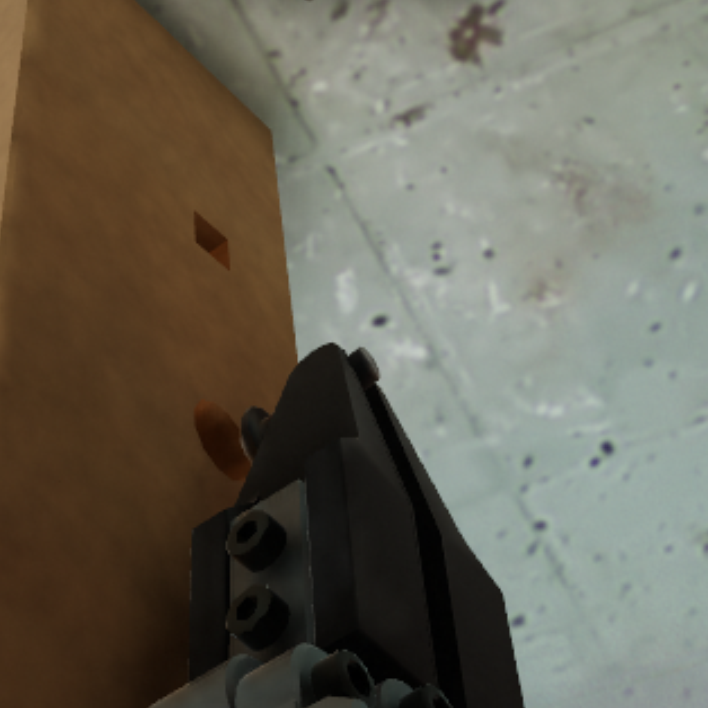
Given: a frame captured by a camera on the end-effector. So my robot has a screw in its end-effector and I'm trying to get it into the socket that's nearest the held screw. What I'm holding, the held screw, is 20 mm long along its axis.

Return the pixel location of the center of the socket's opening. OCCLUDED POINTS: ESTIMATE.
(223, 440)
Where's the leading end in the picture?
(254, 449)
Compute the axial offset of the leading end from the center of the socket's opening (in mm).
5.1 mm
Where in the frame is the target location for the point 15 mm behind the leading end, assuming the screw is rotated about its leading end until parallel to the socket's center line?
(346, 389)
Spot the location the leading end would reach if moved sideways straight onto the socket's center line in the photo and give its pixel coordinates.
(252, 421)
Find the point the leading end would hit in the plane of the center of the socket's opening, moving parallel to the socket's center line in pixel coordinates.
(223, 468)
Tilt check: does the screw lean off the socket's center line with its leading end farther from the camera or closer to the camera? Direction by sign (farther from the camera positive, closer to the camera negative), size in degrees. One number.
0
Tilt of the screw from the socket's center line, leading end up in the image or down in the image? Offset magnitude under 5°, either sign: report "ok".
ok
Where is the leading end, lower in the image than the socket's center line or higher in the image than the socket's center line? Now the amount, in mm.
lower, 3.1 mm
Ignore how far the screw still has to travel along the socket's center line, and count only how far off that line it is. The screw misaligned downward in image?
Yes
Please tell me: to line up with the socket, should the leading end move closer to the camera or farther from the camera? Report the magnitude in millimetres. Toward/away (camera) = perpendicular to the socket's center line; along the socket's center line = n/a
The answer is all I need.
farther, 4.2 mm
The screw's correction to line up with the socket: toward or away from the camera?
Away
